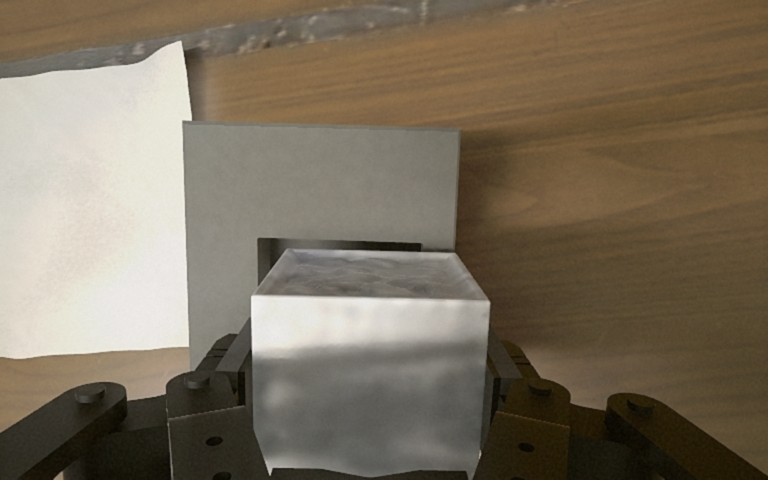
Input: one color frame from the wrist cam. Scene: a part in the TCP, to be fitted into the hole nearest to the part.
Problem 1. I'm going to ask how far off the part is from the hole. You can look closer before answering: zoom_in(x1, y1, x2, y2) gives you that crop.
zoom_in(140, 60, 560, 480)
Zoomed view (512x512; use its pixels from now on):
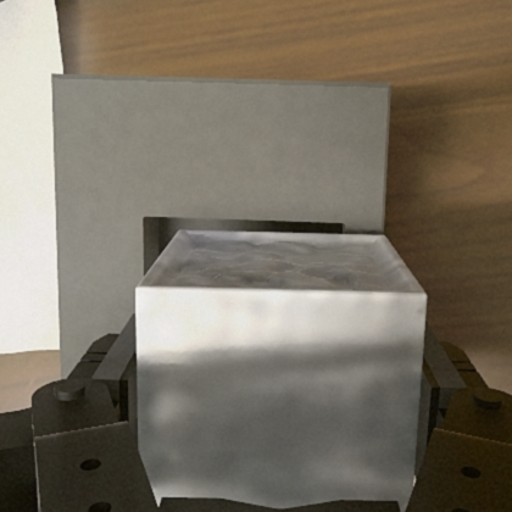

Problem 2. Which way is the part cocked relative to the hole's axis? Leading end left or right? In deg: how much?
Left, 4 deg

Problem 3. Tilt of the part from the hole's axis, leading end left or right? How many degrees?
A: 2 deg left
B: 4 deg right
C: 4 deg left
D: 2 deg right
C

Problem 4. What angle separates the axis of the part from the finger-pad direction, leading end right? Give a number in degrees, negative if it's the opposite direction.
0
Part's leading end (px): [279, 325]
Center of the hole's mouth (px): [242, 313]
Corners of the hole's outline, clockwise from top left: [142, 216], [345, 223], [337, 406], [144, 398]
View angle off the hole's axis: 19 deg
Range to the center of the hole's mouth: 18.5 cm
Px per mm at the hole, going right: 3.6
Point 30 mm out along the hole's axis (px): [227, 351]
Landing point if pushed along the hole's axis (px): [281, 316]
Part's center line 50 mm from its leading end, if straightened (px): [263, 409]
